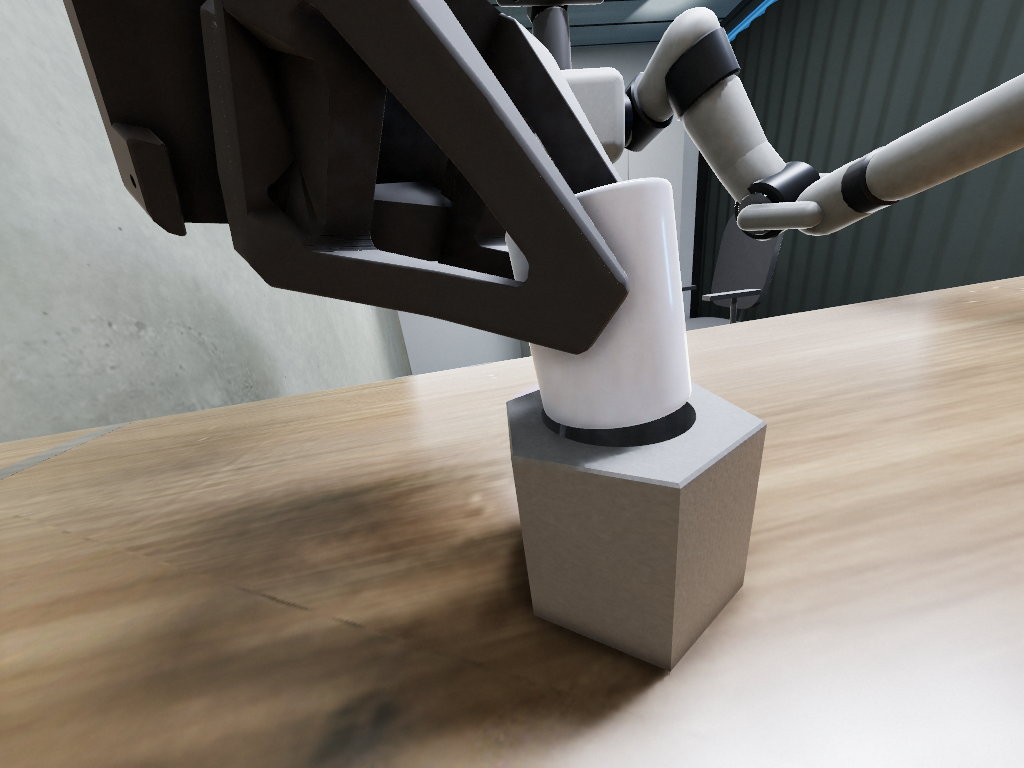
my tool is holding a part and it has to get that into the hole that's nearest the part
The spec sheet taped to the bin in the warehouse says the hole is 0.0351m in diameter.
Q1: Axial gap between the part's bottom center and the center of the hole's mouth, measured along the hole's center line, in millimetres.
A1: 2.3 mm

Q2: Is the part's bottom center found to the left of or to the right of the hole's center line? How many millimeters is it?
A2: 0.0 mm

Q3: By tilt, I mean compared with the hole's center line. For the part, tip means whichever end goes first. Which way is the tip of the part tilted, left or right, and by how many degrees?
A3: Right, 7.1 degrees

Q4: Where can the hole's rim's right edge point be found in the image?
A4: (694, 409)

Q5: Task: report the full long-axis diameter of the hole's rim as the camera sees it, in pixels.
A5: 155 px

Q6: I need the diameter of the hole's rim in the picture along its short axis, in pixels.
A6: 63 px

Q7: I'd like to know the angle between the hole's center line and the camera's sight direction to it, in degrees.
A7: 65.3°

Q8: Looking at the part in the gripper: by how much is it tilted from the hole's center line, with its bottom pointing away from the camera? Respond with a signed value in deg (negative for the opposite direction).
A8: -2.3

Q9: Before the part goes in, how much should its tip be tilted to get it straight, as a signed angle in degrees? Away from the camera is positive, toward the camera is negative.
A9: +2.3°

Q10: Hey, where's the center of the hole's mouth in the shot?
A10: (613, 409)

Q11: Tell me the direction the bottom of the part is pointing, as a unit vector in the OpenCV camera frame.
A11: [0.23, 0.94, 0.25]

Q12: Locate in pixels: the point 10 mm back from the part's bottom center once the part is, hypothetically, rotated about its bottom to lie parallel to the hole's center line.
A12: (612, 360)

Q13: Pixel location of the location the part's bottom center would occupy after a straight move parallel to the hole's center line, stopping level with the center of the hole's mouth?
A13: (613, 409)

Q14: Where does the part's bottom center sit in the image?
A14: (613, 400)
